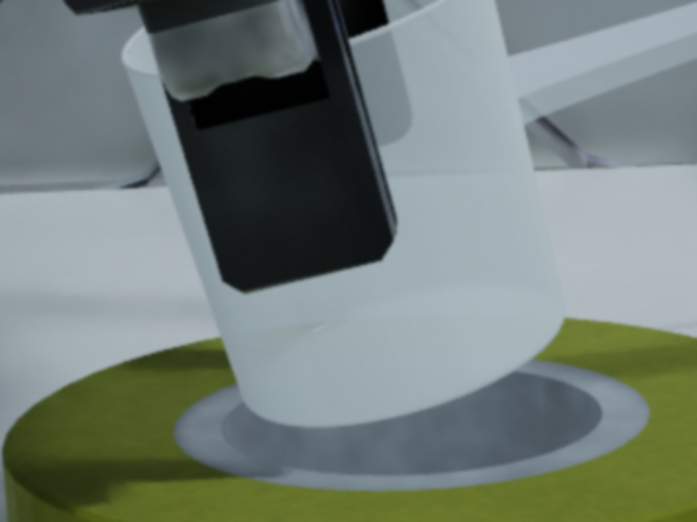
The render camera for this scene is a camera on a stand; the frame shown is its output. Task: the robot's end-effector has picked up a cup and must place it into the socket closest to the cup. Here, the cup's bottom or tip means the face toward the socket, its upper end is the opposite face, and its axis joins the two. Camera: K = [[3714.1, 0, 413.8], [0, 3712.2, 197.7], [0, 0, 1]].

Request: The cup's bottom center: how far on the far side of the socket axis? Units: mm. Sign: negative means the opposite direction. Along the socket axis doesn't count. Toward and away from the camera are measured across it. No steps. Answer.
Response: 1.1
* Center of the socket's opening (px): (411,418)
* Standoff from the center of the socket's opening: 7.9 mm
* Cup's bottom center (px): (405,356)
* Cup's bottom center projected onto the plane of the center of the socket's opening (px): (408,416)
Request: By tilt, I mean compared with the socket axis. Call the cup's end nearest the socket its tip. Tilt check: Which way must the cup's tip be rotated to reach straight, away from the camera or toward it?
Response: The tip must be rotated 5° toward the camera.
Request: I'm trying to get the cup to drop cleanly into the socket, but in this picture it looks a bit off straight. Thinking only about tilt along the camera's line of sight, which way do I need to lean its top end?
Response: Away from the camera
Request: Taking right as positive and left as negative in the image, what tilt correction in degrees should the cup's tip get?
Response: -13°
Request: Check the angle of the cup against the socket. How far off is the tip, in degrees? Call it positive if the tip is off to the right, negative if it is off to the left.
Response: +13°
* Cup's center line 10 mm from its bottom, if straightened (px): (402,281)
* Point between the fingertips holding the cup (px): (336,220)
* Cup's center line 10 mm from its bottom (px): (384,285)
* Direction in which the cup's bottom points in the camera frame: [0.26, 0.92, 0.30]
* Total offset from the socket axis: 1.1 mm
